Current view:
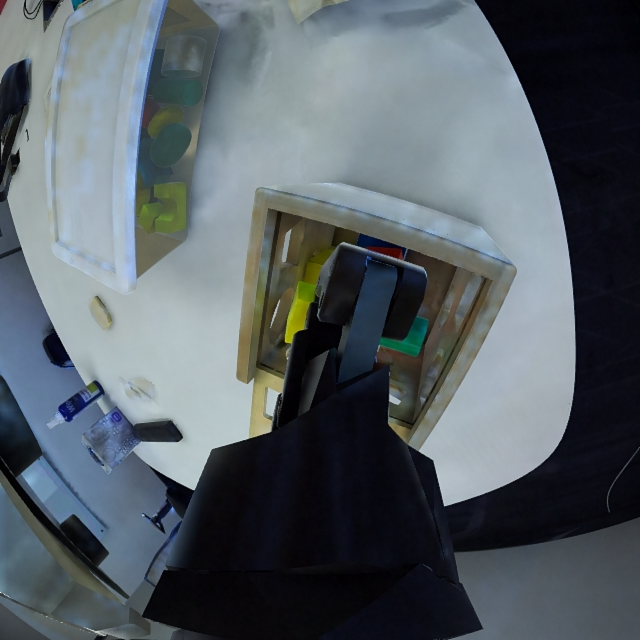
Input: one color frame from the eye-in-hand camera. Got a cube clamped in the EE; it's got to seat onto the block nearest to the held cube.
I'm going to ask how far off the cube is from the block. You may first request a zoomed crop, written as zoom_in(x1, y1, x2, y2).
zoom_in(270, 230, 400, 360)
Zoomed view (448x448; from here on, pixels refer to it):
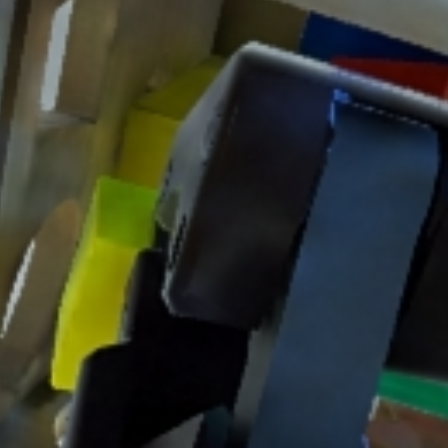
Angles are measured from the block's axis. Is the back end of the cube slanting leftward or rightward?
It slants rightward.
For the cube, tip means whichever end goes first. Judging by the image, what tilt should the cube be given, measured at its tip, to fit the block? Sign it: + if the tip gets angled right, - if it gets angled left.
23°
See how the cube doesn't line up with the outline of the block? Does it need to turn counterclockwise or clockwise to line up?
counterclockwise
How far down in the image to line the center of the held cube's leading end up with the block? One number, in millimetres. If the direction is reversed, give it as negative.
-0.5
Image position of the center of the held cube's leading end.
(152, 263)
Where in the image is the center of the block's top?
(174, 178)
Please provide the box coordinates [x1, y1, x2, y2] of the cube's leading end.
[58, 173, 250, 346]
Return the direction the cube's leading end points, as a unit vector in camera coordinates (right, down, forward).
[-0.04, -0.46, 0.89]
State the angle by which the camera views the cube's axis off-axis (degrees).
25°
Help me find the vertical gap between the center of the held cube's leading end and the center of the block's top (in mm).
46.8 mm
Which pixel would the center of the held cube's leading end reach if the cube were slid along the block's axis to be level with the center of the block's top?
(228, 188)
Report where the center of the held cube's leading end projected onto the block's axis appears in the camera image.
(89, 251)
